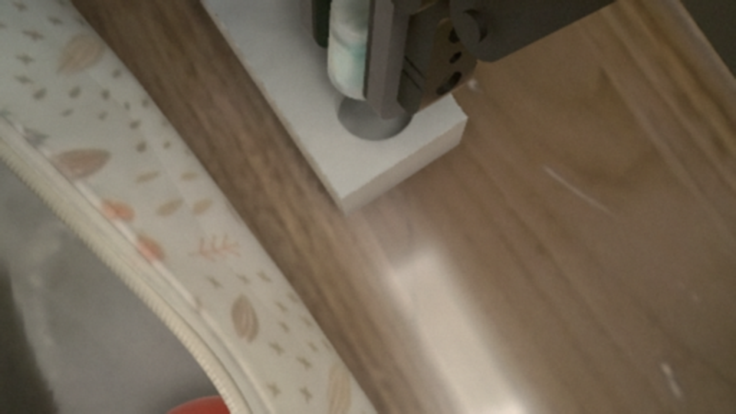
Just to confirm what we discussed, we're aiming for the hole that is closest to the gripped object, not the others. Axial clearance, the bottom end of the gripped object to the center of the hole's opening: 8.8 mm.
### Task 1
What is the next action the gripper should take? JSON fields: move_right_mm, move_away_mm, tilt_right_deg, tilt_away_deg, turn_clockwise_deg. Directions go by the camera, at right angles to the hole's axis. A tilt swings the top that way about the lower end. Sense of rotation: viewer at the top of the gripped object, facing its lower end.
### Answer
{"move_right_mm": 1.3, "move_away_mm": -5.0, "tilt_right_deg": -3, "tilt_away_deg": -16, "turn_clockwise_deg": 0}
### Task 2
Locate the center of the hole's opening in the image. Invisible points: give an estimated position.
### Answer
(375, 101)
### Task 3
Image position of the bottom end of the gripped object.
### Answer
(367, 68)
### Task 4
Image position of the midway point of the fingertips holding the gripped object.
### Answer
(380, 35)
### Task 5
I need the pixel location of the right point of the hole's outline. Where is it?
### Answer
(416, 99)
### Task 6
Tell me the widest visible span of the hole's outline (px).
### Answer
82 px
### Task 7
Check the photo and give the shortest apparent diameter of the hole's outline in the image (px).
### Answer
77 px
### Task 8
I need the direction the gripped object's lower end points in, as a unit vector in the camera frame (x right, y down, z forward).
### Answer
[-0.02, 0.47, 0.88]
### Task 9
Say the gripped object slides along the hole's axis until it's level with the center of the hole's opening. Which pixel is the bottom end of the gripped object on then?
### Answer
(368, 82)
